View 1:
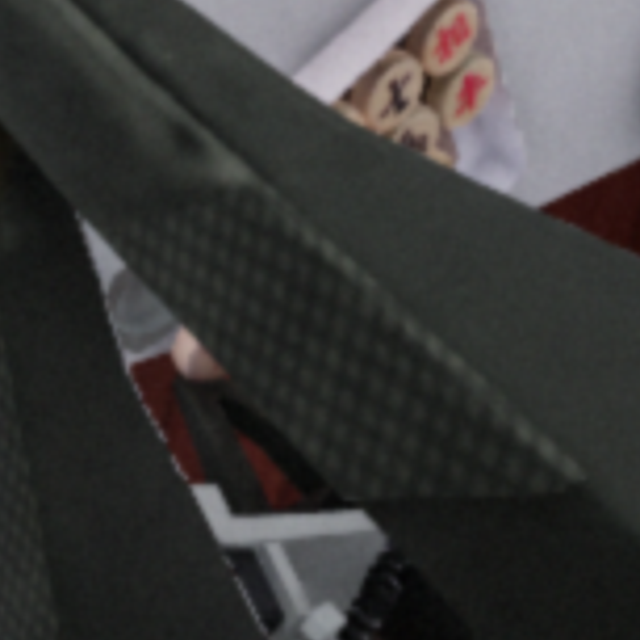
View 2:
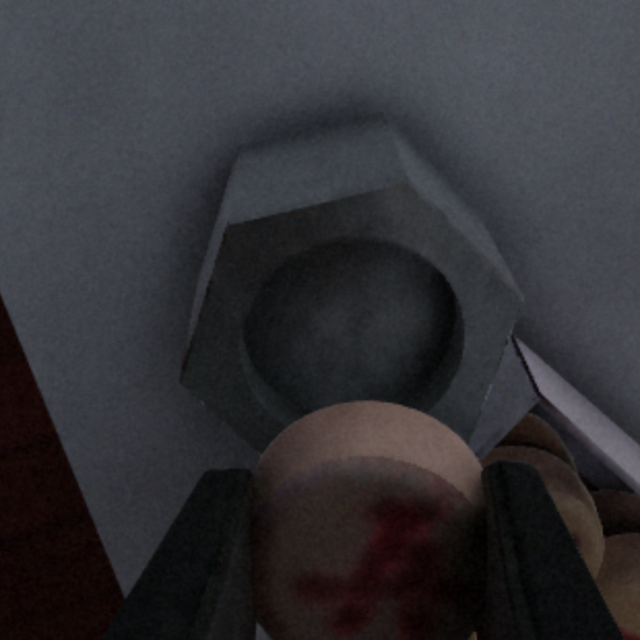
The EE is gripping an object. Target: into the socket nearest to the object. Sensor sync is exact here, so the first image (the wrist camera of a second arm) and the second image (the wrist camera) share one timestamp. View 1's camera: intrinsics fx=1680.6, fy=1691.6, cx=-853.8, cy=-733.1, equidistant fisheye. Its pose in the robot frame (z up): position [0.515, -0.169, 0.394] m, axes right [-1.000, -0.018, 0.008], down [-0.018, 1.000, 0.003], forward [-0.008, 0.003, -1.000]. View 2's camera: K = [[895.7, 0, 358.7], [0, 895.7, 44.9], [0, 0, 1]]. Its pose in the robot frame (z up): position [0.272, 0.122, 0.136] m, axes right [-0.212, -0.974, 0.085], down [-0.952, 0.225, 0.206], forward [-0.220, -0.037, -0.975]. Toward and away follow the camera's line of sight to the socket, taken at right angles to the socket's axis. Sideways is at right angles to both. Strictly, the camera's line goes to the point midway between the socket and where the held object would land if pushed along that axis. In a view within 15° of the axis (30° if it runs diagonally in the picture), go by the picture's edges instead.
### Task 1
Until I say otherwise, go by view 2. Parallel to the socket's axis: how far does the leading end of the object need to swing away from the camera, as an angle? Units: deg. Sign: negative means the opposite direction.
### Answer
-1.0

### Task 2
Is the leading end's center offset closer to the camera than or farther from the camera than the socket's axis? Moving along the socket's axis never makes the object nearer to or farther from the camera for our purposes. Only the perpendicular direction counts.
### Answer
farther

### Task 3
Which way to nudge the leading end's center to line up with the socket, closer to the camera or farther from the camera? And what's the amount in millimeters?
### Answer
6 mm closer

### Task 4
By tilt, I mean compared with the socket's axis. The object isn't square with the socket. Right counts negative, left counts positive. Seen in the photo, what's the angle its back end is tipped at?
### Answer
6.3°

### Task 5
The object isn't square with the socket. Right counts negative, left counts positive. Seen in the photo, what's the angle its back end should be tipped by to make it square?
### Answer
-6.3°
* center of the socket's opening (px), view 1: (156, 294)
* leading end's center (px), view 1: (208, 330)
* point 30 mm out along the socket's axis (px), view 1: (207, 345)
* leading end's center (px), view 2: (369, 502)
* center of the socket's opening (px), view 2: (353, 342)
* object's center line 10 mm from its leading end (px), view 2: (367, 575)
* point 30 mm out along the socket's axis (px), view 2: (376, 505)
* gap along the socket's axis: 22 mm
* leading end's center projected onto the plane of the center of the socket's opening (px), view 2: (353, 384)
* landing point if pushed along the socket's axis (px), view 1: (171, 294)
